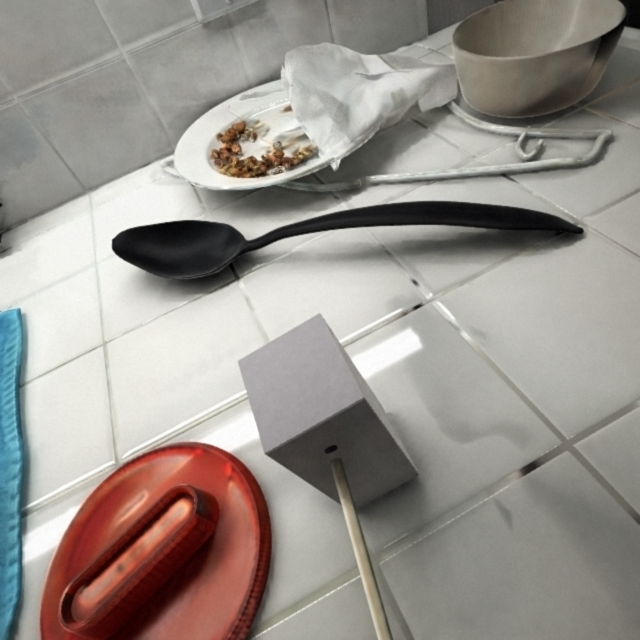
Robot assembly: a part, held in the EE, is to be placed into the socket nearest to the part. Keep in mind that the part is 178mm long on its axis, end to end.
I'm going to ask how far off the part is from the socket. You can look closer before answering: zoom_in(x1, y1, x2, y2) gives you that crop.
zoom_in(270, 400, 410, 540)
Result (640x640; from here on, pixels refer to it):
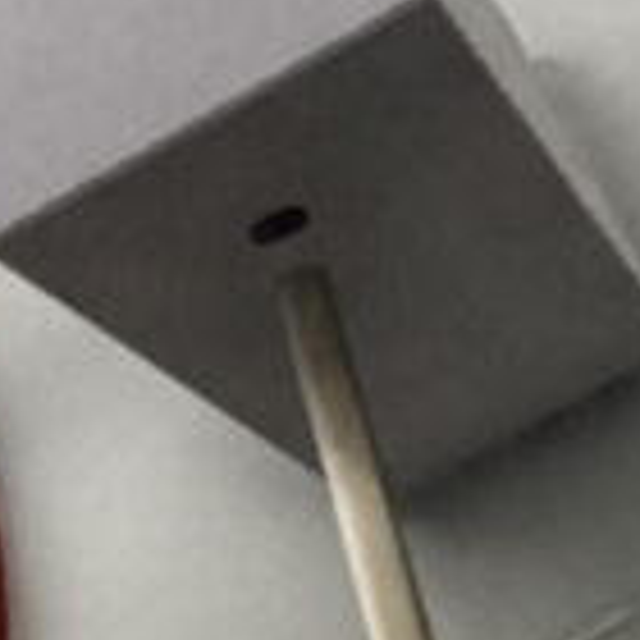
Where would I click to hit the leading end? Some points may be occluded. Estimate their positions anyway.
(301, 278)
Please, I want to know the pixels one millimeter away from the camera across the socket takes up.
5.7
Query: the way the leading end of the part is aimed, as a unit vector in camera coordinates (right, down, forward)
[-0.23, -0.70, 0.68]
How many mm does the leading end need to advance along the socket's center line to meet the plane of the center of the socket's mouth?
3.5 mm
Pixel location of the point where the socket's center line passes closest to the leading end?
(295, 265)
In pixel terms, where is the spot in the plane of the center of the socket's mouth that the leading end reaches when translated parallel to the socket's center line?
(285, 239)
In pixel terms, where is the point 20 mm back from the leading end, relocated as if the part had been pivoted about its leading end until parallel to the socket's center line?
(403, 525)
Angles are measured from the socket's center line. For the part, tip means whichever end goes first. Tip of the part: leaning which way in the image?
Right
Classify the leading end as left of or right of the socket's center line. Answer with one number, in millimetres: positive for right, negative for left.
0.1
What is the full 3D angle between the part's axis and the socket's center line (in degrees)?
7°
